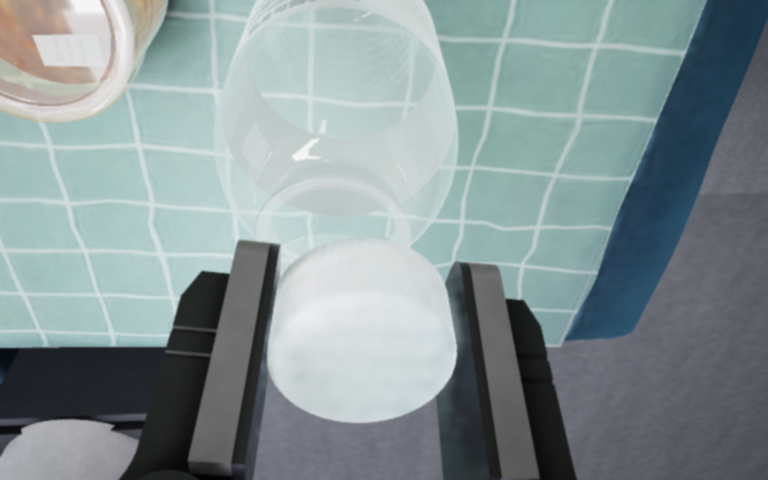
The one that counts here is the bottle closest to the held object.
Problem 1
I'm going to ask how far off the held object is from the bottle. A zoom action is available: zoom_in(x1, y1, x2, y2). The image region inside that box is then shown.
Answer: zoom_in(190, 110, 530, 450)
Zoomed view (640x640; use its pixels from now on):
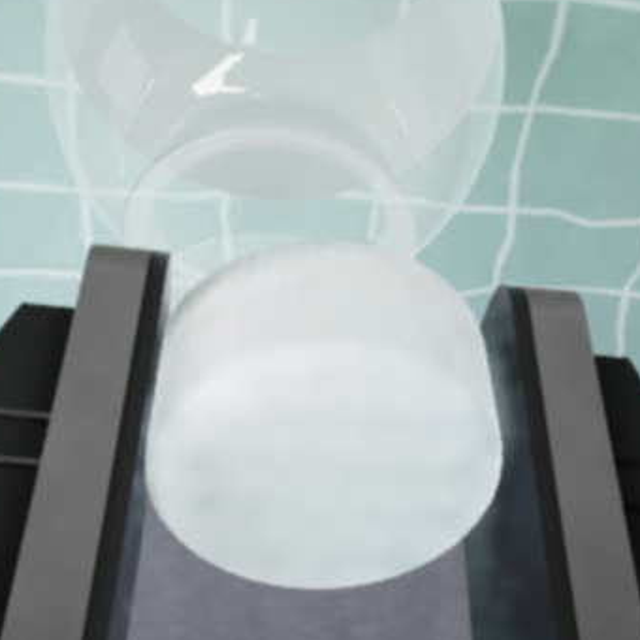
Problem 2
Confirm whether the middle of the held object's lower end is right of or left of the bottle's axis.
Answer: Right
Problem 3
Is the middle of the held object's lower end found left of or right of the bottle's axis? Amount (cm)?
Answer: 0.53 cm right
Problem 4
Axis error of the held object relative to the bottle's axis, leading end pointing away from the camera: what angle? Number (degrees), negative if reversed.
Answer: 4
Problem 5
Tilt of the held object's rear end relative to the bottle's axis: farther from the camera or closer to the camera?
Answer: Closer
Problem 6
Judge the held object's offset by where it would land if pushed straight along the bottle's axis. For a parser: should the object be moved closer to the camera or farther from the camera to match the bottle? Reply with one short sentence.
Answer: It should be moved farther from the camera.
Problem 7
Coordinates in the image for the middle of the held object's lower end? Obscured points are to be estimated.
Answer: x=321, y=370
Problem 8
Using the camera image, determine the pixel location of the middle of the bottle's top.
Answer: x=265, y=337
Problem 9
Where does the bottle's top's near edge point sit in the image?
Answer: x=265, y=232
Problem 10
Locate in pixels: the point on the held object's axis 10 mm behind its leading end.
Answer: x=324, y=449
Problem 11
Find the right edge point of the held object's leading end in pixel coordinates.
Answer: x=484, y=370
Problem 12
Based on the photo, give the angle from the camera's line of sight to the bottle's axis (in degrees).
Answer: 45
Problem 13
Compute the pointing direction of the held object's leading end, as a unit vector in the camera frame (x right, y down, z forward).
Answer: [-0.05, -0.59, 0.81]
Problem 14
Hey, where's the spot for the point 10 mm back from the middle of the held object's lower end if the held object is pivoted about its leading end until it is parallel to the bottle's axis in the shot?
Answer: x=322, y=455
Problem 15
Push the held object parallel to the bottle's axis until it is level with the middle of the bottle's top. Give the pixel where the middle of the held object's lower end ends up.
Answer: x=321, y=331
